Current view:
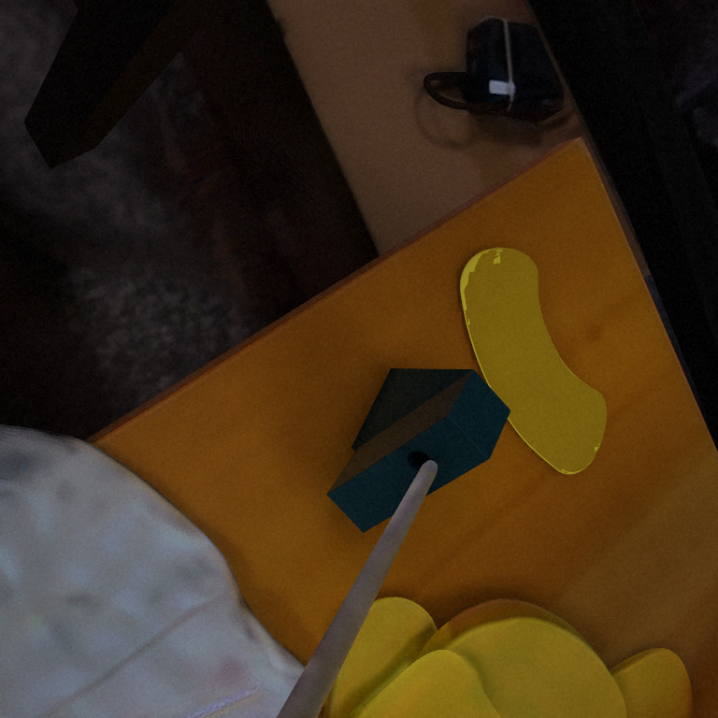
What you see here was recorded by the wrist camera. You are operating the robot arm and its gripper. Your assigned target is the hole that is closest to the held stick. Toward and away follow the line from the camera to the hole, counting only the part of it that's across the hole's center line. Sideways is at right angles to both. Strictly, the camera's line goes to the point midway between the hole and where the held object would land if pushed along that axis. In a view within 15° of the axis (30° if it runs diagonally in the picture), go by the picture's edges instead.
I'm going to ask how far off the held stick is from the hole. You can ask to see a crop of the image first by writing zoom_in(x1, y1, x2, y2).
zoom_in(390, 420, 490, 520)
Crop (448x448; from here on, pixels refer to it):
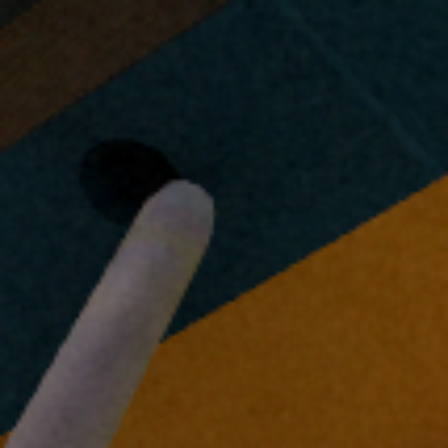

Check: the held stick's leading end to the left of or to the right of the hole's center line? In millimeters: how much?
right, 3.8 mm

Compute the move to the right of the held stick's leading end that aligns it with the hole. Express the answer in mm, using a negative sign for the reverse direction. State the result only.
-3.8

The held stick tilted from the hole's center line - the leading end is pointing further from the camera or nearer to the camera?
further

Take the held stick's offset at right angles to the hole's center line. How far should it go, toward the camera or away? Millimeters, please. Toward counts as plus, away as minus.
-1.8 mm

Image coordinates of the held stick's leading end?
[189, 199]

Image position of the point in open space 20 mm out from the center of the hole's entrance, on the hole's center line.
[32, 365]

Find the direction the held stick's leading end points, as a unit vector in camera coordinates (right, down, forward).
[0.34, -0.40, 0.85]

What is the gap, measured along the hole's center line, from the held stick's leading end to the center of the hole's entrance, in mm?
0.5 mm

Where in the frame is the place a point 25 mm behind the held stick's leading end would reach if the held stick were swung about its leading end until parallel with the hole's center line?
[65, 431]

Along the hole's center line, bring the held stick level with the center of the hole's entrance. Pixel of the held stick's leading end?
[191, 195]

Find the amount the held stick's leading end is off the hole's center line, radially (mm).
4.2 mm
